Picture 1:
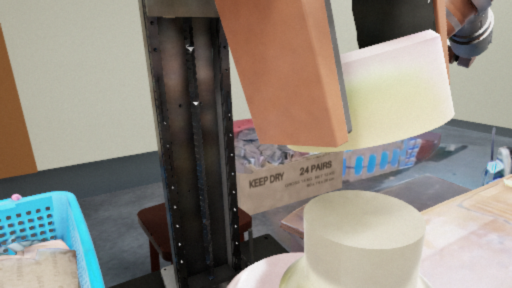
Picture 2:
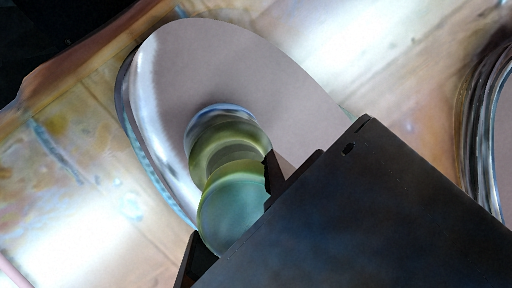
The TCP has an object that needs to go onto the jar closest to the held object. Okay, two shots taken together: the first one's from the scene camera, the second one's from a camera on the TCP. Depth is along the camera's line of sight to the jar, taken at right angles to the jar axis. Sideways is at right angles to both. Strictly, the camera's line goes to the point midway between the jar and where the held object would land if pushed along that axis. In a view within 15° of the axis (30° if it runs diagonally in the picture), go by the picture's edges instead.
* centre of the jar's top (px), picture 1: [361, 214]
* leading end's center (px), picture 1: [362, 126]
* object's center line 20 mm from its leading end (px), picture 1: [349, 62]
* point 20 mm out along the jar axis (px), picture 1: [366, 157]
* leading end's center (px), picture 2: [249, 203]
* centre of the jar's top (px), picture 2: [240, 181]
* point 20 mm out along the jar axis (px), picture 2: [247, 197]
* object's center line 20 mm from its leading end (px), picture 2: [247, 221]
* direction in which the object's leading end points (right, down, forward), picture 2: [0.02, -0.28, 0.96]
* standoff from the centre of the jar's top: 29.6 mm
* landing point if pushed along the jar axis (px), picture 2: [238, 179]
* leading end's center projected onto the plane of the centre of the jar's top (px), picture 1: [356, 211]
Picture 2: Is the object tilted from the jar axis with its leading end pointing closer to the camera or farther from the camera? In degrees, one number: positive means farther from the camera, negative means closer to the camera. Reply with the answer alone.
8
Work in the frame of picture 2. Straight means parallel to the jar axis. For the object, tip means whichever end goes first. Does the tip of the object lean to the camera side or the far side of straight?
It leans to the far side, by 8°.
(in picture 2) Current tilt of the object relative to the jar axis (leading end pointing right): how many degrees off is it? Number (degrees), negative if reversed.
12
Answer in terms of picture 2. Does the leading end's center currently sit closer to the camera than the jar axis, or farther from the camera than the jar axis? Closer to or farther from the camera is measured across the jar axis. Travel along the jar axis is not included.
closer
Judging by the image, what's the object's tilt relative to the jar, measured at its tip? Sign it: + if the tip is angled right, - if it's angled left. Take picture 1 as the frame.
15°
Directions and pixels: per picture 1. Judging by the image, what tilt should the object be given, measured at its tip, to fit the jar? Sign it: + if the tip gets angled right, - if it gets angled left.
-15°
